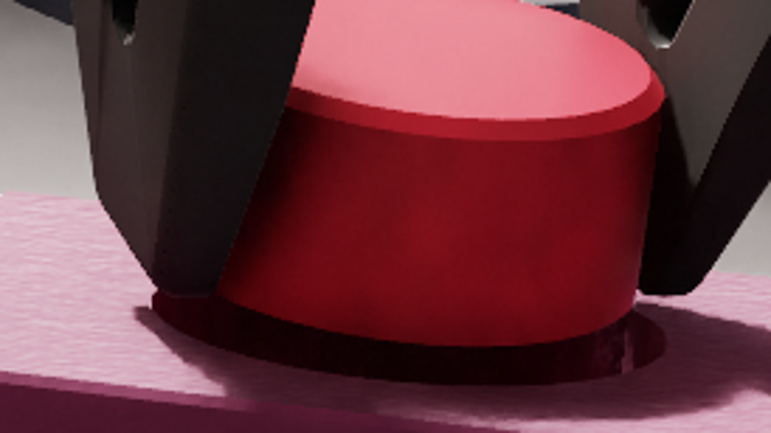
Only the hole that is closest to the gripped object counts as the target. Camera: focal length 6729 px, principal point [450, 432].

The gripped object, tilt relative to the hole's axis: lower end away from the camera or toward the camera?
away
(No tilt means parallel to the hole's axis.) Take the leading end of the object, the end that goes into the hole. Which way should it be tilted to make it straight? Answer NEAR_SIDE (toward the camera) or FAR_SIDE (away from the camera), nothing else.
NEAR_SIDE
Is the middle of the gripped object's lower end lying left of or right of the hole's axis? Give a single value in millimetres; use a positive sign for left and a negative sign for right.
1
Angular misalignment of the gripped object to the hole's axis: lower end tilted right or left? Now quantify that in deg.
left, 3°
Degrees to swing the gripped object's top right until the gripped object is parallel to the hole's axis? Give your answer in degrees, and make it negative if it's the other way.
-3
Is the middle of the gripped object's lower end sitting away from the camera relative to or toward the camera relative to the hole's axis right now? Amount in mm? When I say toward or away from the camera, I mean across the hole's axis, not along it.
away, 1 mm
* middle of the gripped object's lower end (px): [395, 262]
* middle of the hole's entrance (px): [409, 320]
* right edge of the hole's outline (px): [668, 341]
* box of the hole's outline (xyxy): [151, 258, 668, 385]
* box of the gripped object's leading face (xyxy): [155, 183, 635, 346]
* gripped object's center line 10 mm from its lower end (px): [415, 108]
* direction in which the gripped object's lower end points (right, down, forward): [-0.13, 0.93, 0.34]
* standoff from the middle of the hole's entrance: 3 mm
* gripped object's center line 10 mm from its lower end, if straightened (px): [408, 104]
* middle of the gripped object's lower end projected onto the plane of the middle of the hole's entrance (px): [391, 313]
